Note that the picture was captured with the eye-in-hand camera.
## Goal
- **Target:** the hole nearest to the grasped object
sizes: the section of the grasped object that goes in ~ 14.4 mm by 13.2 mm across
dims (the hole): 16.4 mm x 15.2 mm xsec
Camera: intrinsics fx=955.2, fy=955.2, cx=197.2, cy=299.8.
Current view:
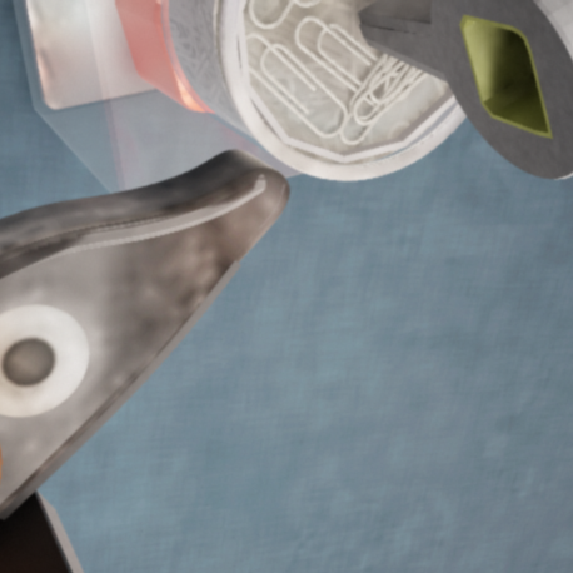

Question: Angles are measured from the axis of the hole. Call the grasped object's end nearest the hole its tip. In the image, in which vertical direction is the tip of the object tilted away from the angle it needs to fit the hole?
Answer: Up
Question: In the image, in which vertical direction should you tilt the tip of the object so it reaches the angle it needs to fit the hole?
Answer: Down
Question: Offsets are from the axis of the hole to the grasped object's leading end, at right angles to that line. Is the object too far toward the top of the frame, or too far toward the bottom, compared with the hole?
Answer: Too far toward the top
